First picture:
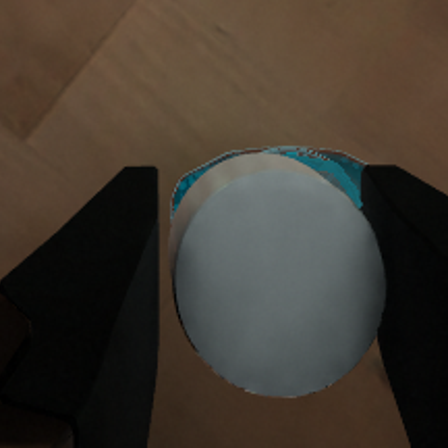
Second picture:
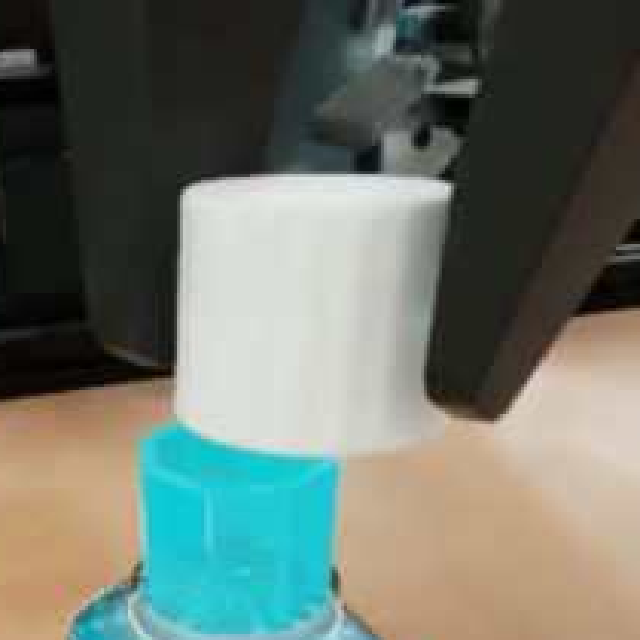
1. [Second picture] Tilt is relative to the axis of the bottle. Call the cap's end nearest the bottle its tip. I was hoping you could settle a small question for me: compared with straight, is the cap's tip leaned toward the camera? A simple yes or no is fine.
Yes
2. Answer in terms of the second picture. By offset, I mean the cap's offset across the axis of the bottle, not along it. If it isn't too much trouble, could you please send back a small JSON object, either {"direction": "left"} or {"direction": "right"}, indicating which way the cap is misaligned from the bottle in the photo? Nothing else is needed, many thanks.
{"direction": "right"}
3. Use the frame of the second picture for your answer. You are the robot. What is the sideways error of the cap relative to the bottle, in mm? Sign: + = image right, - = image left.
+6.2 mm
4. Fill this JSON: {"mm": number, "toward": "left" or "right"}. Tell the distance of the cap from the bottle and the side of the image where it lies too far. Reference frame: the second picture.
{"mm": 6.2, "toward": "right"}
